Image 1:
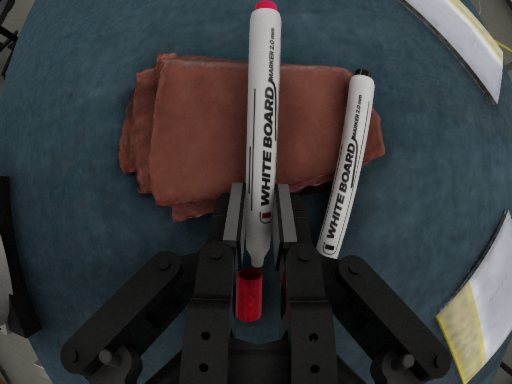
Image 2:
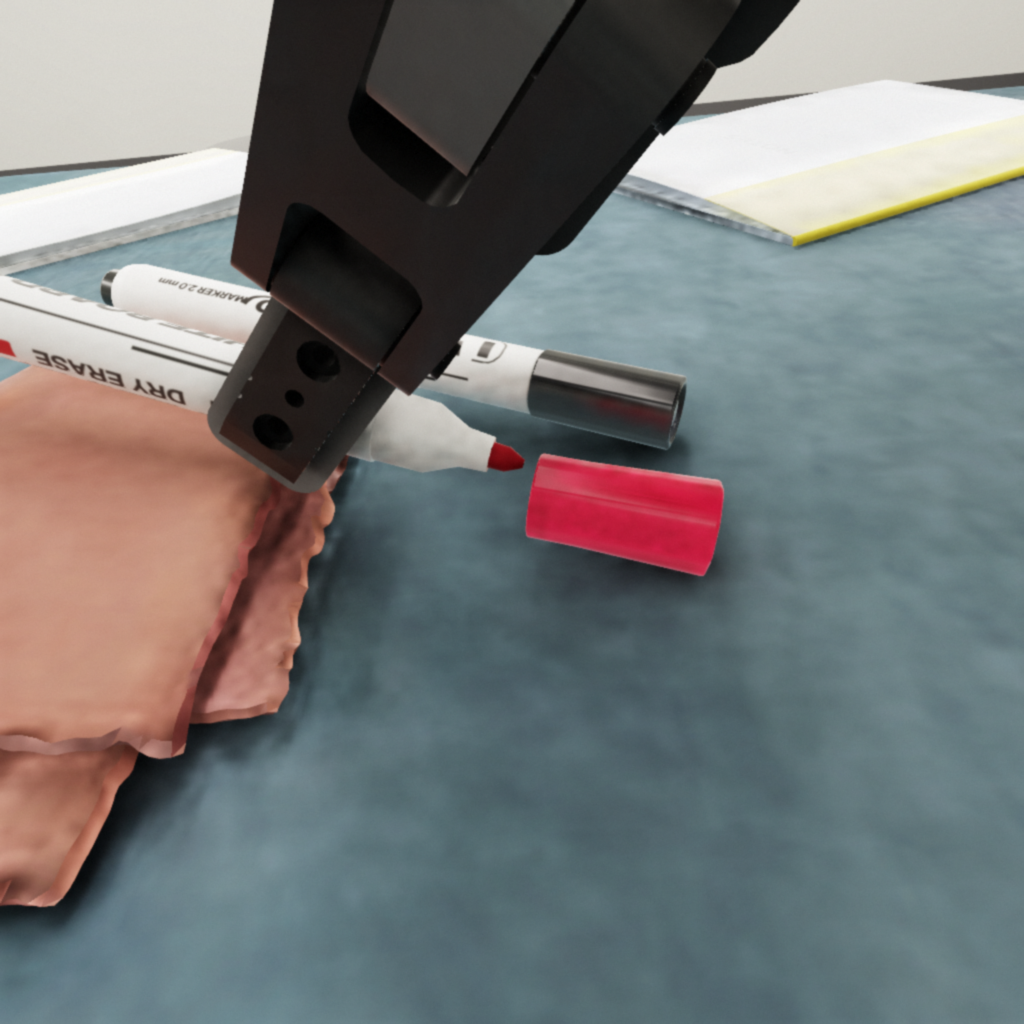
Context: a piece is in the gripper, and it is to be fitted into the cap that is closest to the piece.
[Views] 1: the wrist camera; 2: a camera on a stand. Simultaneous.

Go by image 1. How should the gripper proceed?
Tilt the piece's tail end 7 deg to the far side, pivoting on its leading end. Move the piece 4 mm left and 3 mm to the far side. Then slide it straight in.

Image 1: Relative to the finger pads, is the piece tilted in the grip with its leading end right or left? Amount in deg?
0 deg
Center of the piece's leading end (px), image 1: (256, 272)
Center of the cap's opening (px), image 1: (249, 274)
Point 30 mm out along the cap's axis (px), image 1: (251, 226)
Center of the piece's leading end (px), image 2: (523, 463)
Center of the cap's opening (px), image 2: (534, 494)
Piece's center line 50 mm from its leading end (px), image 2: (256, 388)
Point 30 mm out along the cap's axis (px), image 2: (371, 464)
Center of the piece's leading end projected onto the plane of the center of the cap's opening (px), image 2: (540, 467)
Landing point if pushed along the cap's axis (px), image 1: (256, 277)

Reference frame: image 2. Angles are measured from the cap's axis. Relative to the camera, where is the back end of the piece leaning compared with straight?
Toward the camera

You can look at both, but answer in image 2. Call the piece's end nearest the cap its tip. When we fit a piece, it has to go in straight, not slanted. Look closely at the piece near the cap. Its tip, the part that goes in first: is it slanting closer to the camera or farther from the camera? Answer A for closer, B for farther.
B
